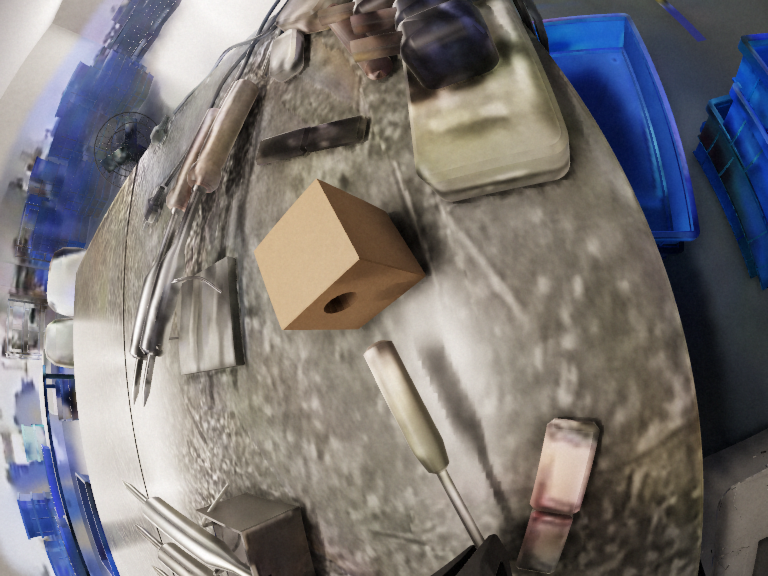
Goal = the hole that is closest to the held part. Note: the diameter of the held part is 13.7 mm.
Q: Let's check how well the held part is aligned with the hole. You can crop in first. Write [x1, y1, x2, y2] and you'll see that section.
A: [290, 250, 470, 430]
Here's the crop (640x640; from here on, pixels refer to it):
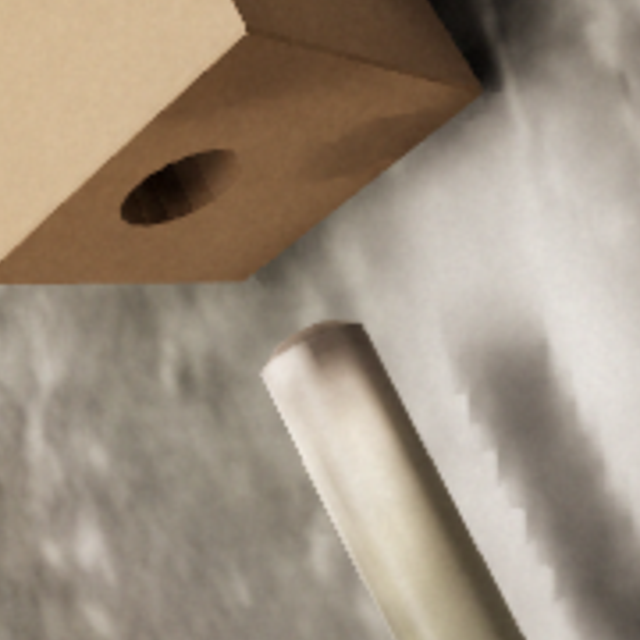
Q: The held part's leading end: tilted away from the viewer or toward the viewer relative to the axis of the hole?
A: Toward
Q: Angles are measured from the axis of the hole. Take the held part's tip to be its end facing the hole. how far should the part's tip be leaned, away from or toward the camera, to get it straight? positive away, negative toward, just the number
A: +4°
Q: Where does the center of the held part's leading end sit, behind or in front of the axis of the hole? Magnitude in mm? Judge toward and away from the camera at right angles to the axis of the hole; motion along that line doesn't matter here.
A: Behind, 8.3 mm
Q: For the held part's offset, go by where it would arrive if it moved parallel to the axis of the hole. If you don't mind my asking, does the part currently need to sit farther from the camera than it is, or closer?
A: closer
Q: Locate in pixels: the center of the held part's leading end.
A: [305, 335]
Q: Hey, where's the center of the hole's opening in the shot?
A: [182, 188]
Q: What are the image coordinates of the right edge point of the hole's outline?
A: [244, 158]
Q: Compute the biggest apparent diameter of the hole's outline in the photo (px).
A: 137 px
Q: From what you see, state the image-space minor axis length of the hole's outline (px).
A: 55 px
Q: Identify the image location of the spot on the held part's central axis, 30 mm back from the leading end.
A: [415, 553]
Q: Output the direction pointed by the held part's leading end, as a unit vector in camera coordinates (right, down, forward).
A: [-0.44, -0.84, 0.32]
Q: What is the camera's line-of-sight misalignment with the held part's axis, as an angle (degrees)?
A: 79°
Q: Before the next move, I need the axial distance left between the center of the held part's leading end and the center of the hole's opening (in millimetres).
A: 21.3 mm
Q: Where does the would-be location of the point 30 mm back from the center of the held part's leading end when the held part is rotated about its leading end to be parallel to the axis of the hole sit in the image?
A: [418, 551]
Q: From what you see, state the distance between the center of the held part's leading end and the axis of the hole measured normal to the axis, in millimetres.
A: 10.0 mm
